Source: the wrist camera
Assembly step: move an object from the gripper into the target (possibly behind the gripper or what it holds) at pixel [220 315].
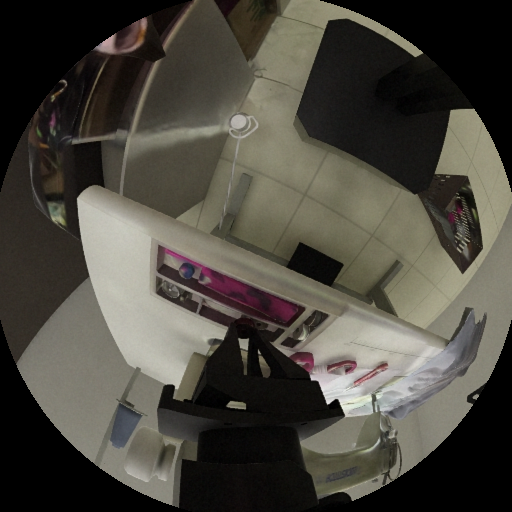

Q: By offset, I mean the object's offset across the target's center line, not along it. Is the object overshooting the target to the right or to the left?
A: right
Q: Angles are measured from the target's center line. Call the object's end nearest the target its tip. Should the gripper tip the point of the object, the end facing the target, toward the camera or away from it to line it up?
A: Toward the camera
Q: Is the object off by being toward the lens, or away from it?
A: Toward the lens, 8.4 mm.
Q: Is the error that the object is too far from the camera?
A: No
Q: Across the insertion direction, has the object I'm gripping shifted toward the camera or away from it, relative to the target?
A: It has shifted toward the camera.
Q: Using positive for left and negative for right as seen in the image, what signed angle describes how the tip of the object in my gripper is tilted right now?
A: 8°
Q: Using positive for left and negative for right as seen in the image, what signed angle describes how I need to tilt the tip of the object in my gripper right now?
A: -8°
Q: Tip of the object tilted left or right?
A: Left
